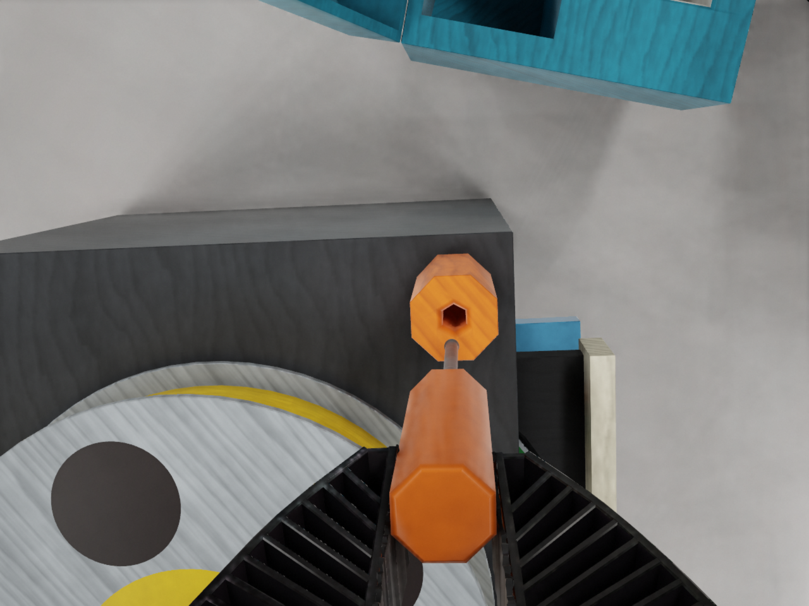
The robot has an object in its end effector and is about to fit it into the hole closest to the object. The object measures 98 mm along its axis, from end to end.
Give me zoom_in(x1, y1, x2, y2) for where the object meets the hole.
zoom_in(380, 290, 490, 400)
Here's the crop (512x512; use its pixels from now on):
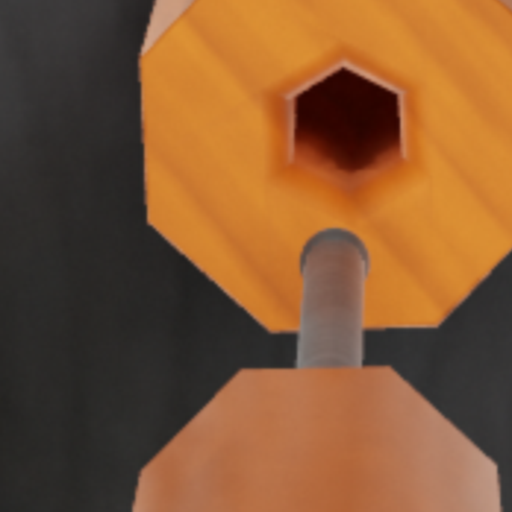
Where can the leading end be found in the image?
[335, 254]
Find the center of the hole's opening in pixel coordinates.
[345, 133]
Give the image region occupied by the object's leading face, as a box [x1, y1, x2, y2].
[300, 221, 369, 288]
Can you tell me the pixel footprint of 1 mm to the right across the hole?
18.5
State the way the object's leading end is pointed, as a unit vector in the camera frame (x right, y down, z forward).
[0.06, -0.19, 0.98]
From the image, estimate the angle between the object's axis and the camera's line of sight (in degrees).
13
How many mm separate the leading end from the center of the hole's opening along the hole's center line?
Hard to tell from nearly end-on: about 11 to 35 mm. A look from the side would help.
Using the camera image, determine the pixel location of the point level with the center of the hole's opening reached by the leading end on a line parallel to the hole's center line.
[335, 196]
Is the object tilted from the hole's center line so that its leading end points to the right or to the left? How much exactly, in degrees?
1° right
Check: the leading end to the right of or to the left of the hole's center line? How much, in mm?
0.5 mm left
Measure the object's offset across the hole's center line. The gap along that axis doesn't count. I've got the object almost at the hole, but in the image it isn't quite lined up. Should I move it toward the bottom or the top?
top
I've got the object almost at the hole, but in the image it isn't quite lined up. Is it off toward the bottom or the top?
bottom
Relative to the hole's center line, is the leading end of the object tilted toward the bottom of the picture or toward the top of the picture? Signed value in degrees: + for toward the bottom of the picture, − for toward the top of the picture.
-1
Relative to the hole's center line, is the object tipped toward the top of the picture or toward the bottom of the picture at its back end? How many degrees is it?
1° down
